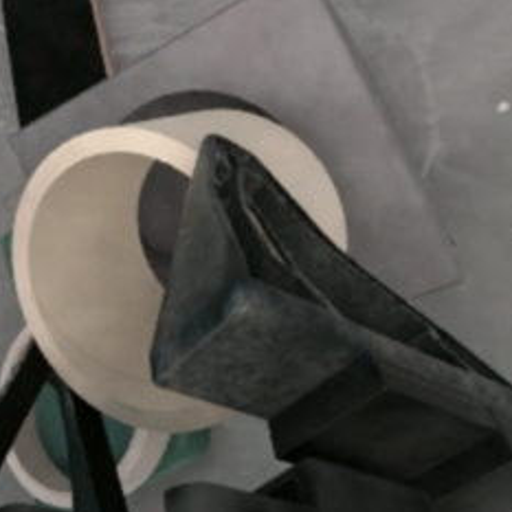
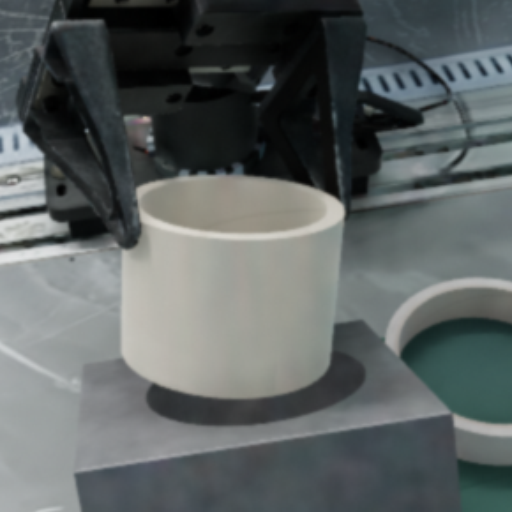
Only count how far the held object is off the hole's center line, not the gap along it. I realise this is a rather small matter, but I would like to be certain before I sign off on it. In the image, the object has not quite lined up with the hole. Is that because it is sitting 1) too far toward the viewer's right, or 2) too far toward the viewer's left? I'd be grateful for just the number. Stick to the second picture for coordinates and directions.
2

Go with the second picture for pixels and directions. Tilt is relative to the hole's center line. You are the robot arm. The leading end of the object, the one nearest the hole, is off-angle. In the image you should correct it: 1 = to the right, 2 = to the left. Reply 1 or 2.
1

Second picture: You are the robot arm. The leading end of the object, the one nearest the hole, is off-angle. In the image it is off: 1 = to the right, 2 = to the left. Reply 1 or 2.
2

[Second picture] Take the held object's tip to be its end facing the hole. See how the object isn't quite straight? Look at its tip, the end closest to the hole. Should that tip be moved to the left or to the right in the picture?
Right

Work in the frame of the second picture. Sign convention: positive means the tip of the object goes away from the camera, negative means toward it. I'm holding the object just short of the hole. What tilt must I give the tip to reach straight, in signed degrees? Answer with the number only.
-8

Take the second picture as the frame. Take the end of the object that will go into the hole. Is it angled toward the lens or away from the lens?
Away from the lens

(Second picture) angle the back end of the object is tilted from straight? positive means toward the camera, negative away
+8°

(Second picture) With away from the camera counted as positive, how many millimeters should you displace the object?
-8 mm

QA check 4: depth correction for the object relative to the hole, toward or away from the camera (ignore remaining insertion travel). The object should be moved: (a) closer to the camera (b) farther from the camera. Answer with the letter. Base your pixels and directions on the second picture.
a
